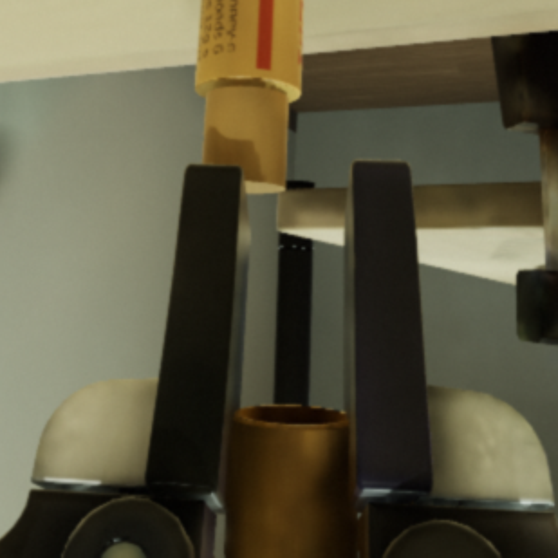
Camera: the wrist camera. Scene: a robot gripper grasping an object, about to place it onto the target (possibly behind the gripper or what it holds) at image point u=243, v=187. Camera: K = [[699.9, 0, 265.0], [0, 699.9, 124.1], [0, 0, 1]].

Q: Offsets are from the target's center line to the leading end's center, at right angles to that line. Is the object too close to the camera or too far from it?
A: Too close
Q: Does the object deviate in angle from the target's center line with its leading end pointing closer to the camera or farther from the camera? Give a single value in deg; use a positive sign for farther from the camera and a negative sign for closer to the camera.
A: 0
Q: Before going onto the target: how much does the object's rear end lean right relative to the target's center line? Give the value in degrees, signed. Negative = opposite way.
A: 1
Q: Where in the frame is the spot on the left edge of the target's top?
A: (200, 185)
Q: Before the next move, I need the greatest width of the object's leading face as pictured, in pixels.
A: 128 px
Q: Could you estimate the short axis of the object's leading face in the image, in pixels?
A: 22 px
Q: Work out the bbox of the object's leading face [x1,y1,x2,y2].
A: [229, 404, 357, 426]
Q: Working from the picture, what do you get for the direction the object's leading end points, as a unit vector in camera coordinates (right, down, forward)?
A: [0.03, -0.97, 0.23]
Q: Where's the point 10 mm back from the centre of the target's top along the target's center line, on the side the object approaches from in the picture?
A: (239, 262)
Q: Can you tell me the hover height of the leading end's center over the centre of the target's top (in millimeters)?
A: 27.8 mm
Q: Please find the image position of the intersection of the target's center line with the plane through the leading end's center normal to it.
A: (232, 404)
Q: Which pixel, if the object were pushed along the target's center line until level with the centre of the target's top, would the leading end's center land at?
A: (300, 184)
